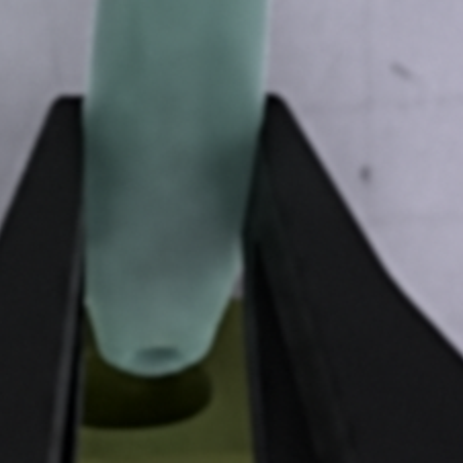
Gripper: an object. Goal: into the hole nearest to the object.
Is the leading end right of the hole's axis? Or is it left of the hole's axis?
Right
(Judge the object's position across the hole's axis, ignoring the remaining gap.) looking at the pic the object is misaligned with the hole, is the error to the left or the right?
to the right
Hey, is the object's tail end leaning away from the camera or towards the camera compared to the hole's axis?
Towards
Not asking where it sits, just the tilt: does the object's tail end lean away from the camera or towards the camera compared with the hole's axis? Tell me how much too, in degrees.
Towards, 9.5°
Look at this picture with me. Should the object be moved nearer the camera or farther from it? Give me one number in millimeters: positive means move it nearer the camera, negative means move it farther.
+2.2 mm
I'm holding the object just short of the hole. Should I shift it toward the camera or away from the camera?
I should shift it toward the camera.
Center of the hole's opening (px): (128, 391)
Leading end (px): (152, 364)
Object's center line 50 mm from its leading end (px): (169, 156)
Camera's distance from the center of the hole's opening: 18.1 cm
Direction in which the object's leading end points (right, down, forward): [0.04, 0.48, 0.88]
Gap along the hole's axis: 3.6 mm
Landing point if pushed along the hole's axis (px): (151, 378)
